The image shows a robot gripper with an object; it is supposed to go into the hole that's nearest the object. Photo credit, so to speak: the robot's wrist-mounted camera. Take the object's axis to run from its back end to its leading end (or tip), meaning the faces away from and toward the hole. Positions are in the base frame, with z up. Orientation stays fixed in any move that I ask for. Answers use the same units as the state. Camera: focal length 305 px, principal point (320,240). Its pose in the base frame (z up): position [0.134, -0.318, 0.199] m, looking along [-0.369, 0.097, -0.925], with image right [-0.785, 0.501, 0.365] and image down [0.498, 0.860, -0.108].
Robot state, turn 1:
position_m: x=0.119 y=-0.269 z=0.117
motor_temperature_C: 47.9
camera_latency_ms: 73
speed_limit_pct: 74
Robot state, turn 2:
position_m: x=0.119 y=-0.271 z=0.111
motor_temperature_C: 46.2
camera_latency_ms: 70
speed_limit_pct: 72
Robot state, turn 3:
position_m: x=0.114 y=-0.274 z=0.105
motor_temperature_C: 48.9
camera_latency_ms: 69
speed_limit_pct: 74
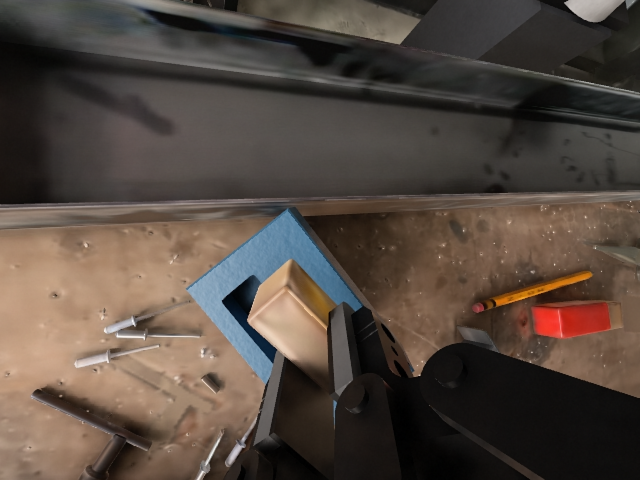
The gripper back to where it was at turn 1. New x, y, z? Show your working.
Now at x=0.114 y=-0.274 z=0.105
Move by x=0.005 y=0.005 z=0.012
x: 0.114 + 0.005 = 0.119
y: -0.274 + 0.005 = -0.269
z: 0.105 + 0.012 = 0.117
Answer: x=0.119 y=-0.269 z=0.117

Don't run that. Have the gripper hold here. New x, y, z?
x=0.114 y=-0.274 z=0.105
